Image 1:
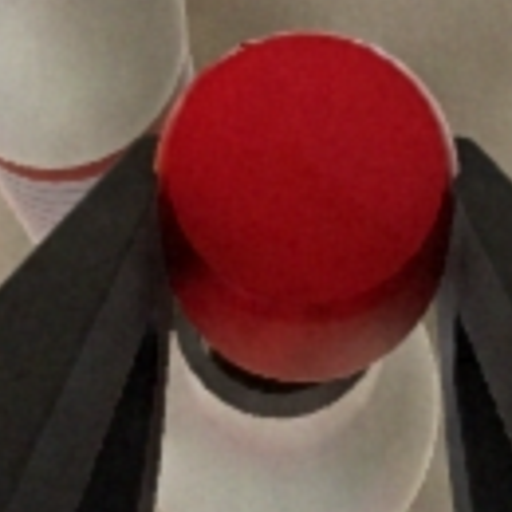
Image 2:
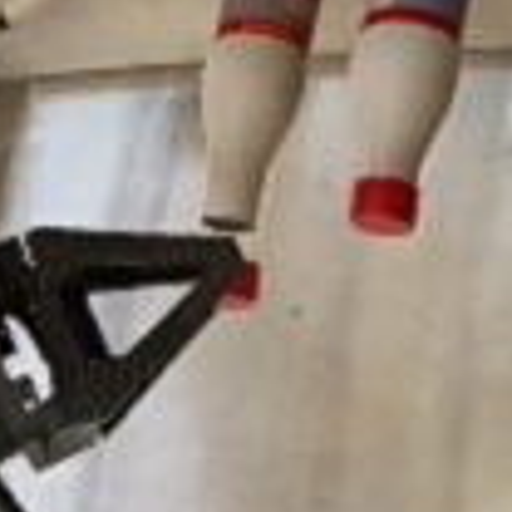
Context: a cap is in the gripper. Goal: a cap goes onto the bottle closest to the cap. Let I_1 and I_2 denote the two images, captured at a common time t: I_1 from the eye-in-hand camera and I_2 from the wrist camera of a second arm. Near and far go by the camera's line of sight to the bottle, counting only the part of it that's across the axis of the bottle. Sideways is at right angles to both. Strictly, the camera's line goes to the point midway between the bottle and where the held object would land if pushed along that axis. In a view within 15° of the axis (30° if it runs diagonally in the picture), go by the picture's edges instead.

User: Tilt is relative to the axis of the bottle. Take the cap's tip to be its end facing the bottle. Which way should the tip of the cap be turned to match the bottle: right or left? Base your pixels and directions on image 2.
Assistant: Right
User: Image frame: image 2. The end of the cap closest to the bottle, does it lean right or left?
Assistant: It leans left.
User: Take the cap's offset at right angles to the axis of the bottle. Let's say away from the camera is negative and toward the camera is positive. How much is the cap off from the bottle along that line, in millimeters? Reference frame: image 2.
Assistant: -2.4 mm
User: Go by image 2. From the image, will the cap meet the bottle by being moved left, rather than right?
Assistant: Yes
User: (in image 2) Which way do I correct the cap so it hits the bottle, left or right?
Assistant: left
